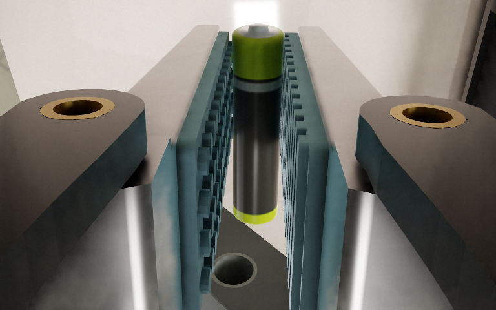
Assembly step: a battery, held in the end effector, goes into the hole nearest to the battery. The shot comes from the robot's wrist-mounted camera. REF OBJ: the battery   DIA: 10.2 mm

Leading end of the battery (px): (255, 212)
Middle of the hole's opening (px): (233, 269)
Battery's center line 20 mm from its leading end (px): (256, 137)
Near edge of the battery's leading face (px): (255, 226)
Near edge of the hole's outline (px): (233, 284)
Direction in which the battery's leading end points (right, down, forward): [-0.01, 0.86, 0.51]
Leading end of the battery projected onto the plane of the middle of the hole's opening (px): (254, 296)
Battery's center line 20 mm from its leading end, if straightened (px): (255, 141)

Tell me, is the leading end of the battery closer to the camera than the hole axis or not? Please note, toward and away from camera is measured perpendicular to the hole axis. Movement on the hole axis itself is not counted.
Yes

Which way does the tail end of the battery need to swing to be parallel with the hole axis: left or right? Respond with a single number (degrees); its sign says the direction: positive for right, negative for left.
-1

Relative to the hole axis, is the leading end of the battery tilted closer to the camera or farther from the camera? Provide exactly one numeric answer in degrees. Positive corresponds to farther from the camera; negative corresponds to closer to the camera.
-4

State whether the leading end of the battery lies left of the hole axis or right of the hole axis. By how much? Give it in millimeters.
5.5 mm right

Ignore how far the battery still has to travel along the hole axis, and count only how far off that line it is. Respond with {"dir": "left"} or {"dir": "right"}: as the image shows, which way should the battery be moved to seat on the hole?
{"dir": "left"}
